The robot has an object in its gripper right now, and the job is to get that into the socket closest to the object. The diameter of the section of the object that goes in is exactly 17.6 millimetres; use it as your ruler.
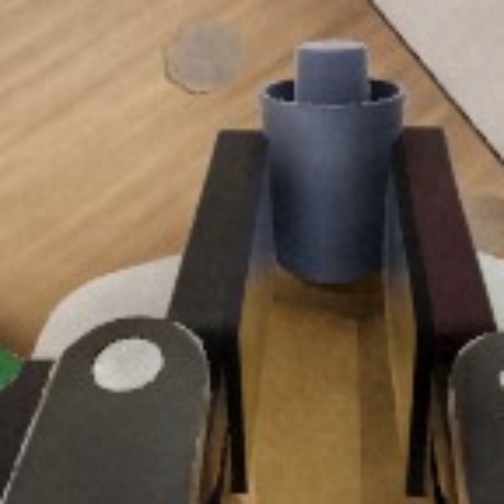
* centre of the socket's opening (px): [359, 256]
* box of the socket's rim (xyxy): [283, 225, 438, 294]
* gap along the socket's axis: 7 mm
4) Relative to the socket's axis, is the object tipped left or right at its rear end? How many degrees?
right, 2°
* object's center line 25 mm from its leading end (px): [331, 70]
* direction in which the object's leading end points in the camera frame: [0.03, 0.97, 0.24]
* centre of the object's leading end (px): [332, 258]
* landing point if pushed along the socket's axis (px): [334, 307]
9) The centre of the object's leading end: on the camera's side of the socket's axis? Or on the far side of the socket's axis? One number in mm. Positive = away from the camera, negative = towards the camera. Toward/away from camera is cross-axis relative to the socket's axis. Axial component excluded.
-15
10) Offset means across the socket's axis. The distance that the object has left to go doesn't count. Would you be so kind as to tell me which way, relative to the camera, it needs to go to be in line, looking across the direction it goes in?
Away from the camera
